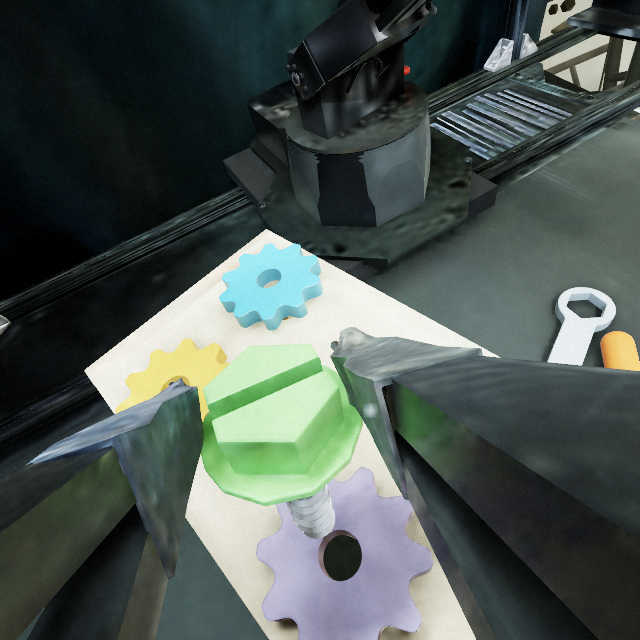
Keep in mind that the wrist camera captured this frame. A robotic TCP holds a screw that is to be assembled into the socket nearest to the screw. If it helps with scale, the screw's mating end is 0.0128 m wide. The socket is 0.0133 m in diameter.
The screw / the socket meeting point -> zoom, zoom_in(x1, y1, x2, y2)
zoom_in(190, 380, 430, 620)
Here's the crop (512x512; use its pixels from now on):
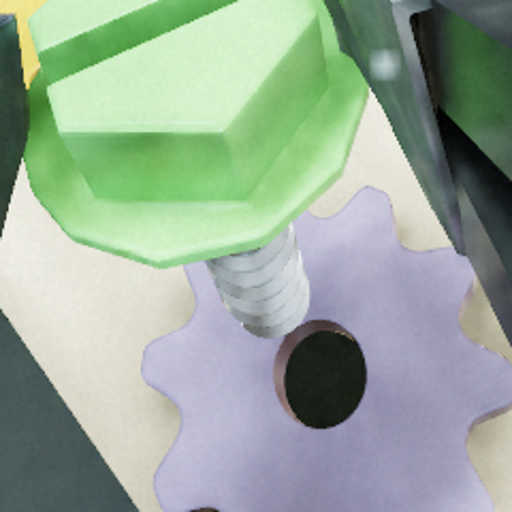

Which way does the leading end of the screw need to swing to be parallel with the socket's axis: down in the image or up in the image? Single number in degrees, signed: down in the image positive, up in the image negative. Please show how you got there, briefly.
Leading end at (271, 296)
50 mm back along its center line: (195, 77)
If it were straight, that would be at (157, 179)
The difference has a component of 104.0 px up in the image
At about 10.4 px/mm, that's 104.0 / 10.4 = 10.0 mm
Its rear end leans asin(10.0 / 50) = 12° that way, so its leading end points down in the image
So: -12

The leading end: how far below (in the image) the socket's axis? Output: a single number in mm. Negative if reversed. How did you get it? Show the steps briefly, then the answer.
Leading end at (271, 296), socket at (319, 372)
Gap along the axis ≈ 12.8 mm
Pushed straight in, it lands at (288, 314)
Its miss has a component of 58.4 px up in the image
Scale that way ≈ 7.83 px/mm
Offset = 58.4 / 7.83 = 7.5 mm
So: -7.5

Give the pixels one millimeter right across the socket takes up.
7.0

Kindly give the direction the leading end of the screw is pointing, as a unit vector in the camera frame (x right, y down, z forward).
[0.14, 0.75, 0.64]

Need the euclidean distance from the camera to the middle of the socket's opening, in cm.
13.8 cm

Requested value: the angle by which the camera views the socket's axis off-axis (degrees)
11°
